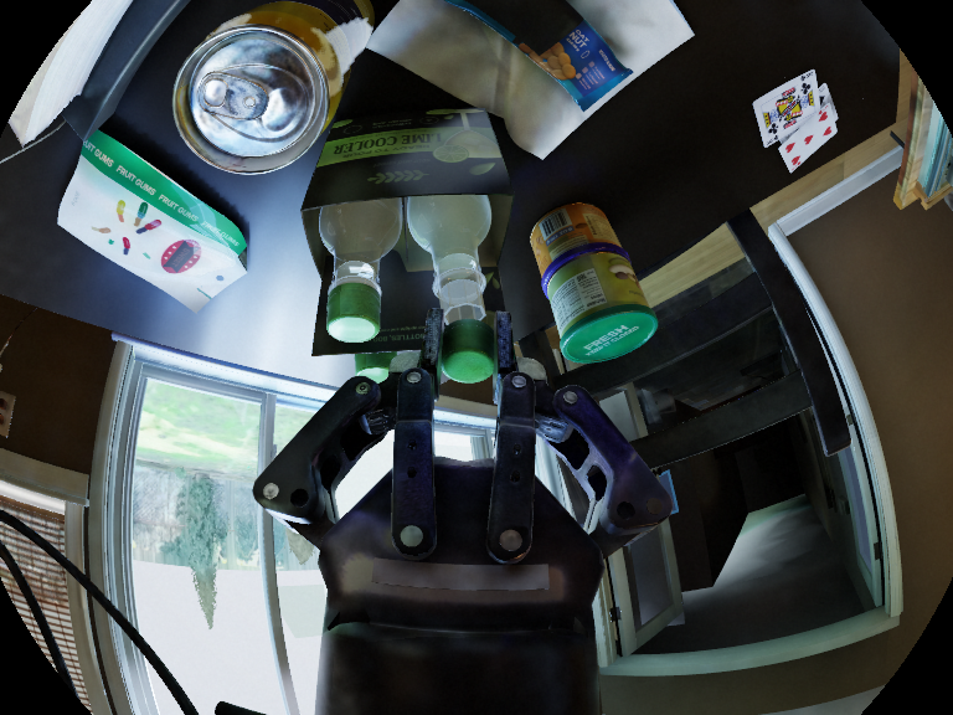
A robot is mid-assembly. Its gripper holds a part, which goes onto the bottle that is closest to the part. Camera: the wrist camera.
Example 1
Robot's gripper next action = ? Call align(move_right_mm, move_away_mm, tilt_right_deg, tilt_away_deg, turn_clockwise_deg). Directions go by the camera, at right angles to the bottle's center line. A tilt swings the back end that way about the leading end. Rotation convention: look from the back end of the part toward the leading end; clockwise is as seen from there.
align(-0.6, -8.2, 8, 15, 0)

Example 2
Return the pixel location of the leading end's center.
[468, 338]

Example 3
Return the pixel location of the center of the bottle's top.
[463, 315]

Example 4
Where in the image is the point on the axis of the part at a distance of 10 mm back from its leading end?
[468, 354]

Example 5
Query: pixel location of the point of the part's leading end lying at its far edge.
[470, 356]

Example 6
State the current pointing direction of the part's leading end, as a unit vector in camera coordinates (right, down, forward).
[0.01, -0.75, 0.66]

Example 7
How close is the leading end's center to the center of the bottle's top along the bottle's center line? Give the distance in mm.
8 mm

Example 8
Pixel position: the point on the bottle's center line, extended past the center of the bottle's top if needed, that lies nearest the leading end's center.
[466, 329]

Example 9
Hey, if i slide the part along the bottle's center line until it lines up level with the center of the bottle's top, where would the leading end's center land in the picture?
[466, 324]

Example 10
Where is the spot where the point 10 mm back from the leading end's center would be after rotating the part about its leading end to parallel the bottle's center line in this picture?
[471, 357]
